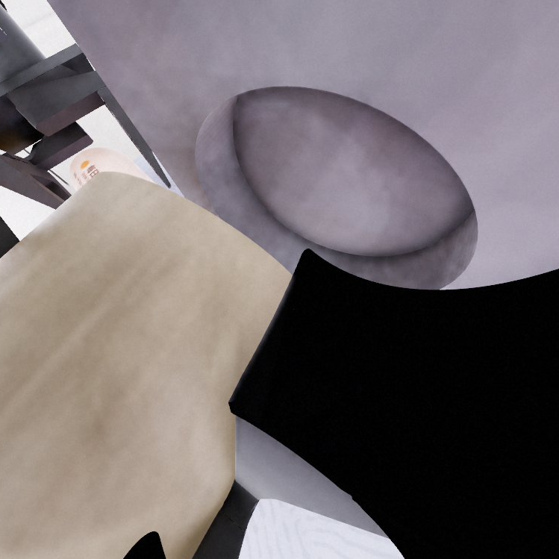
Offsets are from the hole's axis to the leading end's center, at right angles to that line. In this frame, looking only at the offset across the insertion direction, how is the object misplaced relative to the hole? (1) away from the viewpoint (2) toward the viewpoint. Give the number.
1
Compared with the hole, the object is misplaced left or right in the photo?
Left
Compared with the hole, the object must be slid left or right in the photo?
Right
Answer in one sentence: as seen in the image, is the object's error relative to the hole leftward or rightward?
Its error is leftward.
